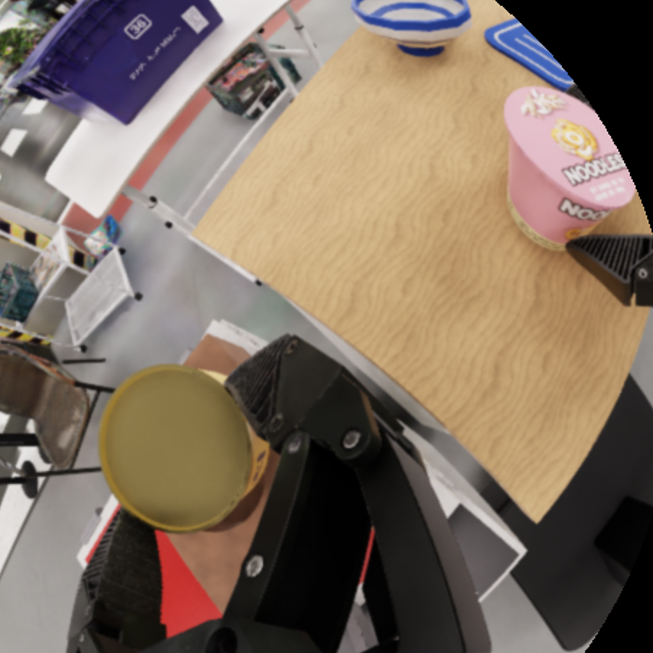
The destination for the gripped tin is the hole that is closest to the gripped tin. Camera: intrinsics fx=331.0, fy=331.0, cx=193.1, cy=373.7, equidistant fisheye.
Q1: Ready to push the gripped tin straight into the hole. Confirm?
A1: No. Tilt the gripped tin's rear end 6 degrees up in the image and 11 degrees farther from the camera, pivoting on its leading end. Shift the gripped tin 15.7 mm down in the image and 8.6 mm farther from the camera. Then guide it straight in.

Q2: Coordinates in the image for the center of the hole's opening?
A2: (204, 468)

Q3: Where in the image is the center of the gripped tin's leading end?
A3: (201, 440)

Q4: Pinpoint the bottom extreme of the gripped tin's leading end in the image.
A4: (213, 507)

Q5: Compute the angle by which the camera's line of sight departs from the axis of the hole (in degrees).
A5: 35 degrees

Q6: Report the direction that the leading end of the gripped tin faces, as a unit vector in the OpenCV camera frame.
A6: [0.40, 0.07, 0.91]

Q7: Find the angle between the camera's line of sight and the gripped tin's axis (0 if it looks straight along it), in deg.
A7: 23 degrees

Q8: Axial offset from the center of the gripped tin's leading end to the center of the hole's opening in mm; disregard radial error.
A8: 11.7 mm

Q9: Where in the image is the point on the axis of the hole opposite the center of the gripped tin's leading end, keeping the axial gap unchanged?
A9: (192, 471)

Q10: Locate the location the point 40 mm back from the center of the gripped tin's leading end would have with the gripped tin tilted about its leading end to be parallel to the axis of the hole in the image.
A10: (149, 444)

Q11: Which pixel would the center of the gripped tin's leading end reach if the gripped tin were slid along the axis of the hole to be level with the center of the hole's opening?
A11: (213, 439)

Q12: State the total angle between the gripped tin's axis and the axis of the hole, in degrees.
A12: 13 degrees
